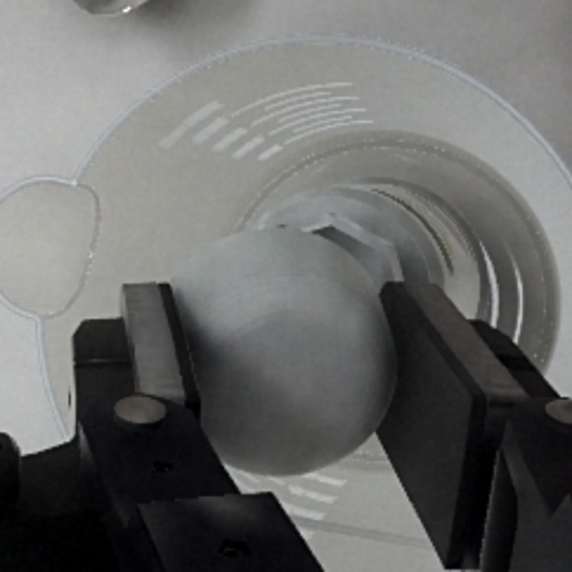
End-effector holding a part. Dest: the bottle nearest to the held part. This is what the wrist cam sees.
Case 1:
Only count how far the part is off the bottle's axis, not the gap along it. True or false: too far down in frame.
True
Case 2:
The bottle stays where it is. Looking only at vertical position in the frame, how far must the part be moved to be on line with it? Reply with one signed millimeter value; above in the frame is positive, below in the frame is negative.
+4.8 mm
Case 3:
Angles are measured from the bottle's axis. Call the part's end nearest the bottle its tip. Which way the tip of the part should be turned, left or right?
It should be turned to the right.
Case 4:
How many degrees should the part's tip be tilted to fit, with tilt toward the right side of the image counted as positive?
21°
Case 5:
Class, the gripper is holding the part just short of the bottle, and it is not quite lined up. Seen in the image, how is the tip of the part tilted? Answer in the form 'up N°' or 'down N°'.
up 20°
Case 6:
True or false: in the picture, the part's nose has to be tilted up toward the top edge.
False
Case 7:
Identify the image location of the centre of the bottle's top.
[315, 296]
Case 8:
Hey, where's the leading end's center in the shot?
[266, 337]
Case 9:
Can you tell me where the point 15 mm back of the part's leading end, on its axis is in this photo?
[287, 386]
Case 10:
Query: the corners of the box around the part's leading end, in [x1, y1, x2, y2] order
[150, 227, 383, 440]
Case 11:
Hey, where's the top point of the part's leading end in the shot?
[275, 227]
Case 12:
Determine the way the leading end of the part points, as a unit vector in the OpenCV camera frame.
[0.01, -0.36, 0.93]
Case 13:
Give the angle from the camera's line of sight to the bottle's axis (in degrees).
10 degrees
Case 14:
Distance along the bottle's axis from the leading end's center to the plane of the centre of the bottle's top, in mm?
Can't tell exactly when looking along the axis: probably 19 to 39 mm. A look from the side would help.
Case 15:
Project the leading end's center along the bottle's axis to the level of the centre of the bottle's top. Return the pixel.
[302, 327]
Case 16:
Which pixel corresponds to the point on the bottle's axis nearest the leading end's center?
[281, 302]
